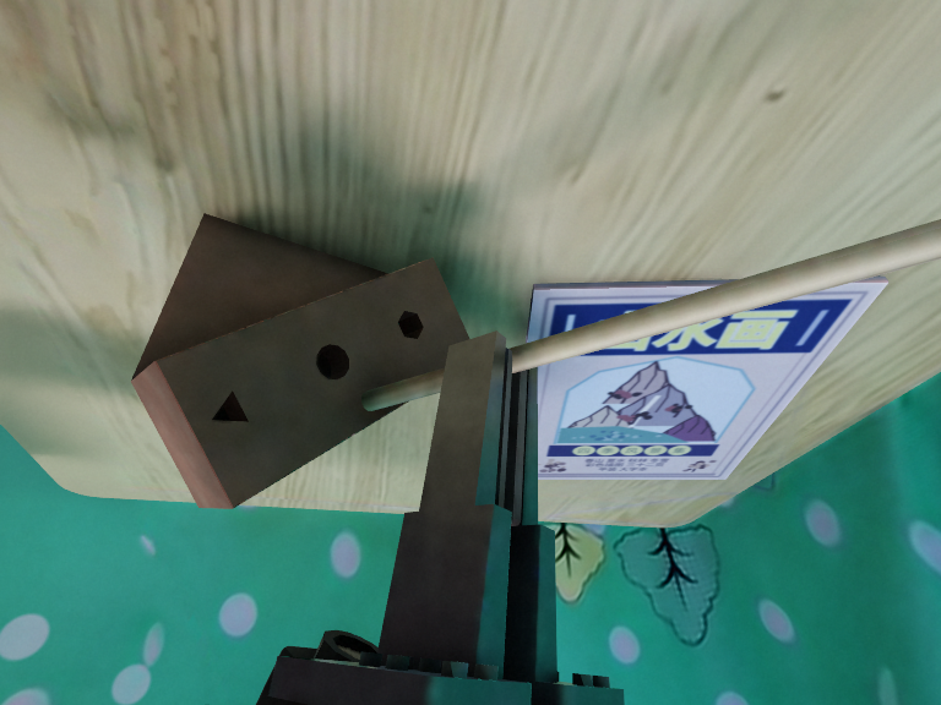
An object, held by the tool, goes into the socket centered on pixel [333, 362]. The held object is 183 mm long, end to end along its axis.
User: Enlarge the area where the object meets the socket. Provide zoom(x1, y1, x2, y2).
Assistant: zoom(270, 320, 440, 490)
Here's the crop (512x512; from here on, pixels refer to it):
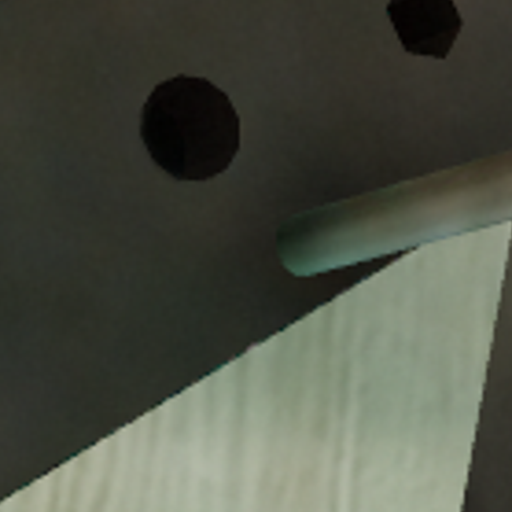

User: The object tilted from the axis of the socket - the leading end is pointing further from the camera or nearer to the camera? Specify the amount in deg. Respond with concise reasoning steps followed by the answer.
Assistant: Leading end at [294, 247]
20 mm back along its center line: [437, 206]
If it were straight, that would be at [403, 218]
The difference has a component of 39.2 px further from the camera
At about 8.62 px/mm, that's 39.2 / 8.62 = 4.5 mm
Its rear end leans asin(4.5 / 20) = 13° that way, so its leading end points nearer to the camera
=> Nearer, 13°

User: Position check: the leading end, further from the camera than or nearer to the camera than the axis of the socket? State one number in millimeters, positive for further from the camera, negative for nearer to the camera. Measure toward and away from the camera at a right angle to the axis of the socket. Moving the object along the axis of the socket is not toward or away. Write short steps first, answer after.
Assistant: Leading end at [294, 247], socket at [191, 128]
Gap along the axis ≈ 3.7 mm
Pushed straight in, it lands at [276, 251]
Its miss has a component of 40.5 px further from the camera
Scale that way ≈ 8.59 px/mm
Offset = 40.5 / 8.59 = 4.7 mm
=> 4.7

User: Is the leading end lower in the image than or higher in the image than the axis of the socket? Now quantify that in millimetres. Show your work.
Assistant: Leading end at [294, 247], socket at [191, 128]
Gap along the axis ≈ 3.7 mm
Pushed straight in, it lands at [276, 251]
Its miss has a component of 144.2 px toward the bottom of the picture
Scale that way ≈ 9.65 px/mm
Offset = 144.2 / 9.65 = 14.9 mm
=> Lower, 14.9 mm

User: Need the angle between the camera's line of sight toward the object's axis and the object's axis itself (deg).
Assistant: 44°

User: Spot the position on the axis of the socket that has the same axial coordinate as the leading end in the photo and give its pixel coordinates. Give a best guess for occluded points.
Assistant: [208, 121]
